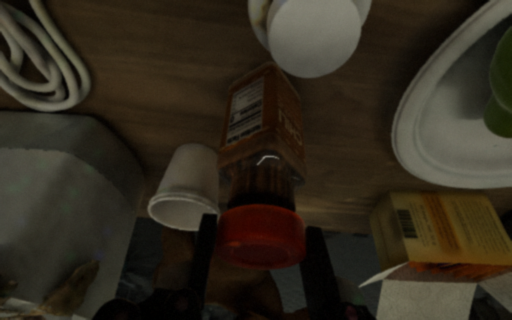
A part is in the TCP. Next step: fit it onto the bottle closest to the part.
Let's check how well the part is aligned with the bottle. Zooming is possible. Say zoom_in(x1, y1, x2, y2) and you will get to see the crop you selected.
zoom_in(200, 170, 330, 300)
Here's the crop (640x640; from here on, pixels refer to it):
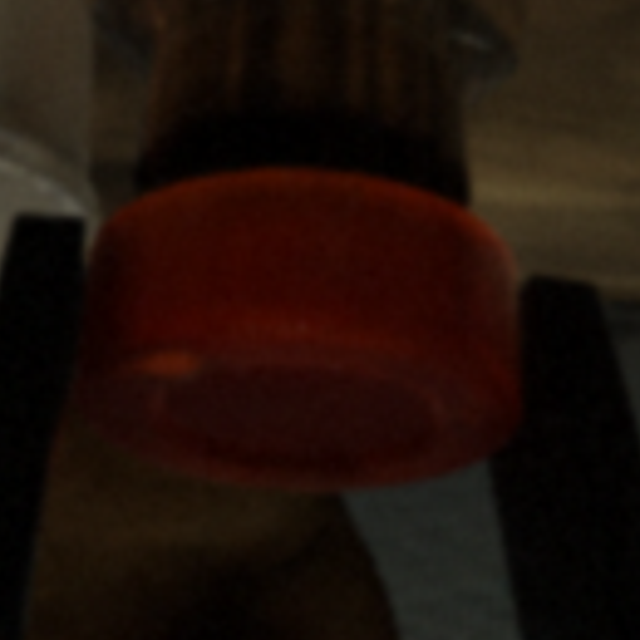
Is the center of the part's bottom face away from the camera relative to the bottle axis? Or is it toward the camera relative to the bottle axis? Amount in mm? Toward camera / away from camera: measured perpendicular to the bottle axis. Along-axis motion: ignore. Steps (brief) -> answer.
Leading end at (301, 275), bottle at (301, 195)
Gap along the axis ≈ 10.3 mm
Pushed straight on, it lands at (303, 187)
Its miss has a component of 7.7 px toward the camera
Scale that way ≈ 4.43 px/mm
Offset = 7.7 / 4.43 = 1.7 mm
Answer: Toward, 1.7 mm
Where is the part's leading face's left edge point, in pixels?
(87, 267)
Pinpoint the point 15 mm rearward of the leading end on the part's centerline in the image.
(297, 419)
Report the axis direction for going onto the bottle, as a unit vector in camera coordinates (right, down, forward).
[0.04, -0.78, 0.63]
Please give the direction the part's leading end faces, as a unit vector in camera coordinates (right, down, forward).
[0.04, -0.77, 0.63]
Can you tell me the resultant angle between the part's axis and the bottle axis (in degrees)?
0 degrees
